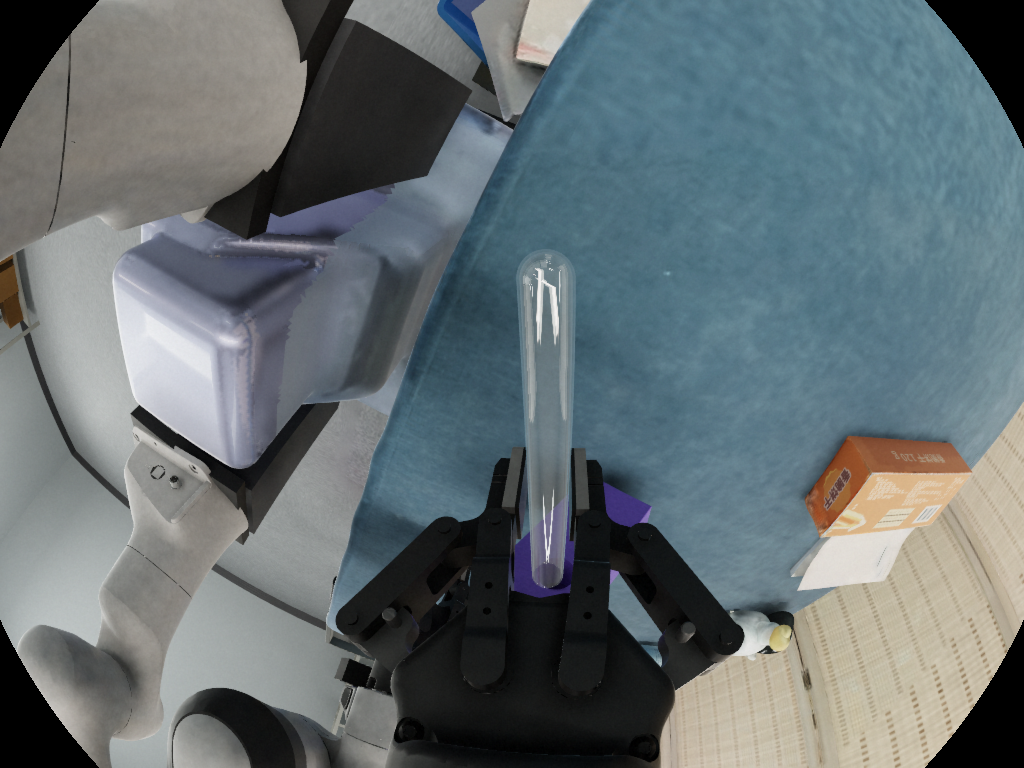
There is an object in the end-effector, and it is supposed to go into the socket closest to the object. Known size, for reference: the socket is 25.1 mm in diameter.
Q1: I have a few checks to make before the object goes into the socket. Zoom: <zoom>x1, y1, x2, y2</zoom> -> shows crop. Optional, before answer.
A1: <zoom>460, 520, 580, 640</zoom>
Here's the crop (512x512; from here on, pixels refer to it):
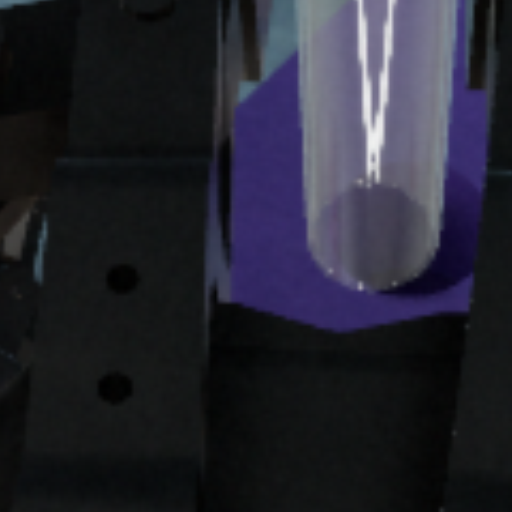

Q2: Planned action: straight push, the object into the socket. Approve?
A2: No. Move the object 5.7 mm right and 5.0 mm to the far side. Then push it straight in.
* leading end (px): (373, 235)
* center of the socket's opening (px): (410, 227)
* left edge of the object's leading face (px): (307, 234)
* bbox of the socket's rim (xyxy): [330, 160, 491, 296]
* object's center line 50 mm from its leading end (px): (376, 50)
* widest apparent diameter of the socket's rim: 162 px
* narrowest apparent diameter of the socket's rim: 136 px
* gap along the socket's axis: 6.3 mm
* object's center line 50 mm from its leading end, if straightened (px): (372, 51)
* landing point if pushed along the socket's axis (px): (373, 254)
